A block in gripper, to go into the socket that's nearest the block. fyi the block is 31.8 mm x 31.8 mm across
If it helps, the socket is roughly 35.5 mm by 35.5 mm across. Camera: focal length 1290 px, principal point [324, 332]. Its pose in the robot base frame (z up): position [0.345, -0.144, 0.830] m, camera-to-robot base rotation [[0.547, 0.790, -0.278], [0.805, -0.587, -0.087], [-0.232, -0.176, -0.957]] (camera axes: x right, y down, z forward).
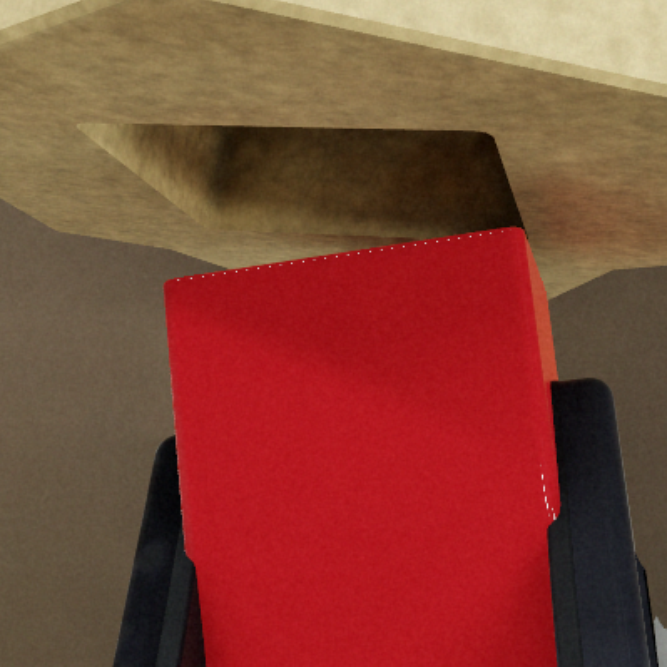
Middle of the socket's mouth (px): [323, 188]
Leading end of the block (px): [370, 284]
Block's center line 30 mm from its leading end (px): [405, 600]
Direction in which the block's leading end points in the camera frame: [-0.10, -0.98, 0.16]
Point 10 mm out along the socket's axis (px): [312, 293]
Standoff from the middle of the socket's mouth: 7.7 mm
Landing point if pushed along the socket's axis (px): [378, 207]
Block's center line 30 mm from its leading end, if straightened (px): [340, 600]
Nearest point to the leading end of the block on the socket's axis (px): [315, 269]
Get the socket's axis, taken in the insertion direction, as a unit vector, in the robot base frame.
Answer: [-0.76, 0.64, 0.00]
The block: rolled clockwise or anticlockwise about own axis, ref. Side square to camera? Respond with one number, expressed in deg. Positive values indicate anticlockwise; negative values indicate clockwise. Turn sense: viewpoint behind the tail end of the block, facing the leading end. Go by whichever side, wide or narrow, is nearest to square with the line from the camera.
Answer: 10
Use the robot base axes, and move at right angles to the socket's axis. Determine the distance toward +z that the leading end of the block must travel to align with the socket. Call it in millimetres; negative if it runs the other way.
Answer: 5.9
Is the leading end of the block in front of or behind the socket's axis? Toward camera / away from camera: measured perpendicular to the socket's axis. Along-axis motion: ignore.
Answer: Behind
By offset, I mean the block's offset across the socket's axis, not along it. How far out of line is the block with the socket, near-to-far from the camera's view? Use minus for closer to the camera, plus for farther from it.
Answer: +4.7 mm
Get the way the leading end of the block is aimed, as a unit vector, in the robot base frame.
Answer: [-0.88, 0.48, 0.04]
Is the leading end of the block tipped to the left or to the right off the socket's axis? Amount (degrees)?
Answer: Left, 12 degrees
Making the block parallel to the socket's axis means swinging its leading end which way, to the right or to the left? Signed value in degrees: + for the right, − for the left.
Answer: 12
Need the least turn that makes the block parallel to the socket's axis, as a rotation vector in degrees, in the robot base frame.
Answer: [-1, -2, -11]
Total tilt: 12 degrees
